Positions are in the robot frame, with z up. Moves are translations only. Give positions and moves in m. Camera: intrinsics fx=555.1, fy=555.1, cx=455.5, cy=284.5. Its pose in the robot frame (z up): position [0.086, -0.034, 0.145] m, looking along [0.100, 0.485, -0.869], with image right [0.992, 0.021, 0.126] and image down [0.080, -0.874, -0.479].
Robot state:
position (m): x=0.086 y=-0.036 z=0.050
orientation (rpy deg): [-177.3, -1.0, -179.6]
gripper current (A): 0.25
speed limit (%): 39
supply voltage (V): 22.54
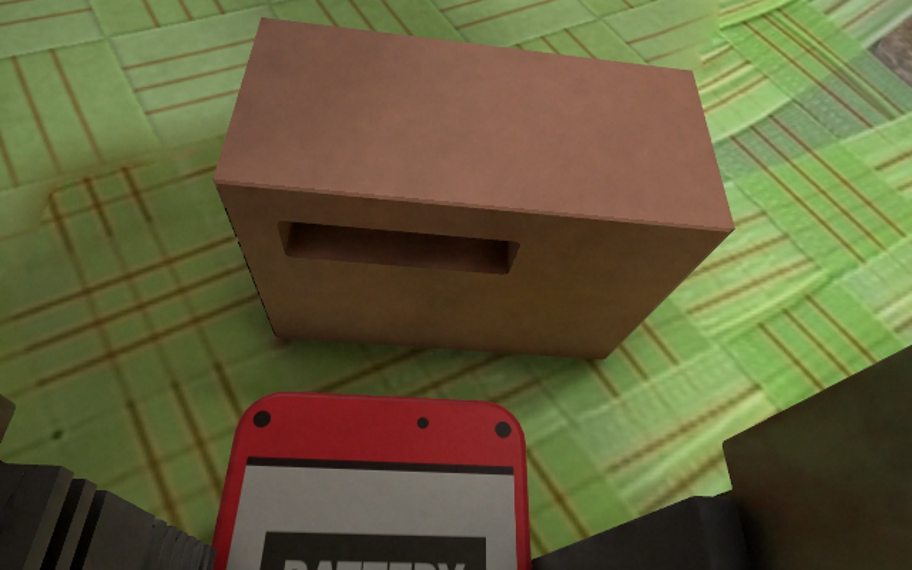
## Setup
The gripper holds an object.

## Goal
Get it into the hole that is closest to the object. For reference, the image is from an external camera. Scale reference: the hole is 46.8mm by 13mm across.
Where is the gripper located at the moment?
x=0.086 y=-0.036 z=0.050
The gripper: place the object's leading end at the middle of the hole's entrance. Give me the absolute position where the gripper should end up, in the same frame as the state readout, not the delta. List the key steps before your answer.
Now at x=0.086 y=-0.036 z=0.050
Move by x=0.000 y=0.032 z=0.000
x: 0.086 + 0.000 = 0.086
y: -0.036 + 0.032 = -0.004
z: 0.050 + 0.000 = 0.050
=> x=0.086 y=-0.004 z=0.050
